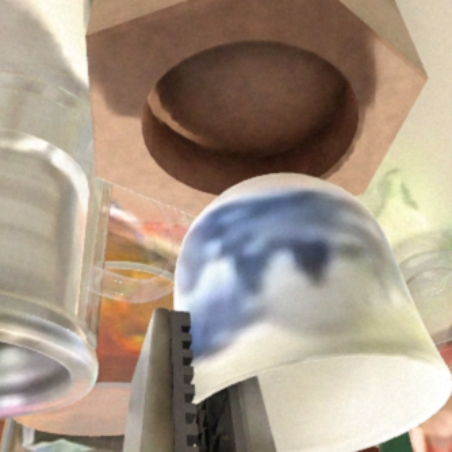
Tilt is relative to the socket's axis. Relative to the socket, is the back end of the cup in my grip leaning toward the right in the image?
Yes
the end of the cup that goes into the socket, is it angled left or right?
left
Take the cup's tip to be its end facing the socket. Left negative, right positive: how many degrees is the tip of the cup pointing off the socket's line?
-3°
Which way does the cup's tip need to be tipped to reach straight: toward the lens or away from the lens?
Toward the lens, by 5°.
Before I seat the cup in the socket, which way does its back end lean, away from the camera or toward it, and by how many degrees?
Toward the camera, by 5 degrees.
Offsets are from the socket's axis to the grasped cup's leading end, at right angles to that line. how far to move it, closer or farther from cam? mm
closer, 17.6 mm
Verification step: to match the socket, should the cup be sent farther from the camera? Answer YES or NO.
NO
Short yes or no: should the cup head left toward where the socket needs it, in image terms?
Yes
